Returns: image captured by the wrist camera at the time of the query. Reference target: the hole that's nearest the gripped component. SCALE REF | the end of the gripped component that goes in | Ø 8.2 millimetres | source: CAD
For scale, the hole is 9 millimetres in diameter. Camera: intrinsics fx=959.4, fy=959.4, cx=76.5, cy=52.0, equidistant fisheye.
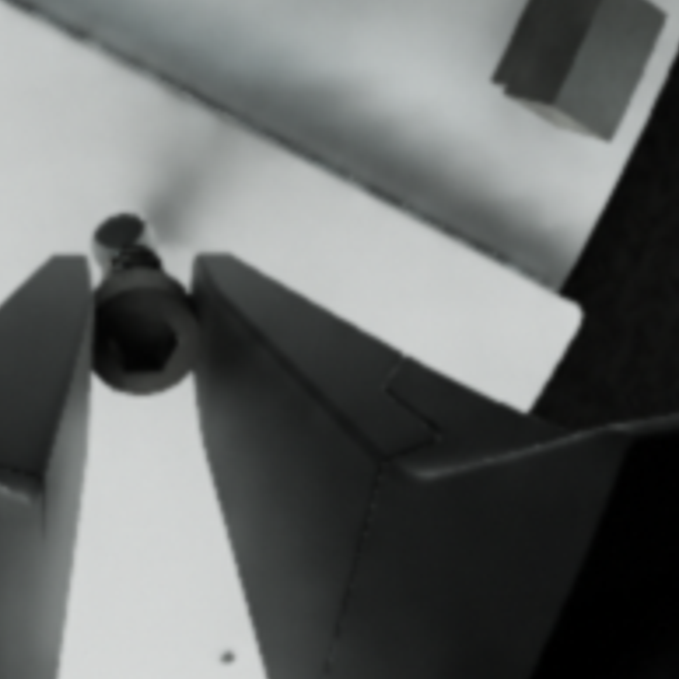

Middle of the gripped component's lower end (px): (132, 272)
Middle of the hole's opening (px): (124, 245)
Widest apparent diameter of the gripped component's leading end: 61 px
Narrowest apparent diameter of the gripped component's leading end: 57 px
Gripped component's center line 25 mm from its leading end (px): (141, 333)
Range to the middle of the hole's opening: 13.7 cm
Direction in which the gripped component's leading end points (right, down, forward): [0.02, -0.05, 1.00]
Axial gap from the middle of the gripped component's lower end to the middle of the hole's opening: 7 mm
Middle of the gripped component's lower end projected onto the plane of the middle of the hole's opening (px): (128, 256)
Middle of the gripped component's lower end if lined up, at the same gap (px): (128, 259)
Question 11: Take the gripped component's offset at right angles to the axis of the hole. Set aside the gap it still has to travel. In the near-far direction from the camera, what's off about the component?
It's too far from the camera.
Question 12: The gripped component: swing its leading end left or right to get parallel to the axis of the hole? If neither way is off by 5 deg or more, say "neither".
neither
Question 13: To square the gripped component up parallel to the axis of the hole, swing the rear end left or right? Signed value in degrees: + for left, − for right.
-2
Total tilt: 3 deg
